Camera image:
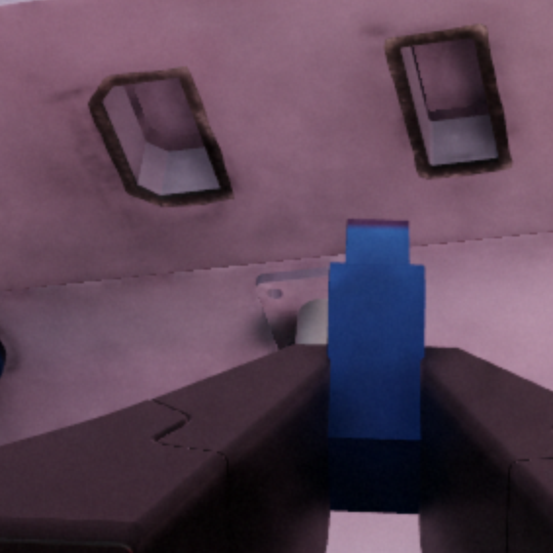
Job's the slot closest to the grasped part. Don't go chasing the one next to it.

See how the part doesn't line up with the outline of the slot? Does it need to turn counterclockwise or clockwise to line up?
counterclockwise
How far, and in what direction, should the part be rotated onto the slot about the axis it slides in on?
11 degrees counterclockwise
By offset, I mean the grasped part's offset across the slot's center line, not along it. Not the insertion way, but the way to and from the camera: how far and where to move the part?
1.1 mm closer to the camera
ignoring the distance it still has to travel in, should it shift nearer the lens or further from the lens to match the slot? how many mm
nearer the lens, 1.1 mm
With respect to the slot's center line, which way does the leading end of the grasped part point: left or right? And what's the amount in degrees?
0°
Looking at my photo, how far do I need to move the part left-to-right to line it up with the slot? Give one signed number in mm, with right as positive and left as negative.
+8.5 mm
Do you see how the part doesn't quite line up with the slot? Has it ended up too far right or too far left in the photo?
It's ended up too far left.
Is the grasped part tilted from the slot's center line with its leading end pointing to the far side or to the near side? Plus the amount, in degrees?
far side, 10°
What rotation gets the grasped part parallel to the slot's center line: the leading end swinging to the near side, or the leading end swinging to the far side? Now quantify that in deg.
near side, 10°
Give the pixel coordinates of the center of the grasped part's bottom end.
(377, 287)
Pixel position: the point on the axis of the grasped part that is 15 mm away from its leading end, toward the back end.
(375, 387)
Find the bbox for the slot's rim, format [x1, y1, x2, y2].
[398, 36, 500, 170]
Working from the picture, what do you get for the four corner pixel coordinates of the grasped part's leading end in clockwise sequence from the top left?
(347, 218), (409, 220), (406, 352), (347, 350)
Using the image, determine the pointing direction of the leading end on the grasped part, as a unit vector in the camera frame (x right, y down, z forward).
[0.08, -0.50, 0.86]
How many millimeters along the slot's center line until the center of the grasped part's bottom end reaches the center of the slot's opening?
27.1 mm
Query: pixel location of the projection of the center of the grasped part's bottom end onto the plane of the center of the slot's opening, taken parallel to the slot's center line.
(380, 113)
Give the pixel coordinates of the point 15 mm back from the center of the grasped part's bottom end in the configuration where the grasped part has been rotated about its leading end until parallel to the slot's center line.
(375, 404)
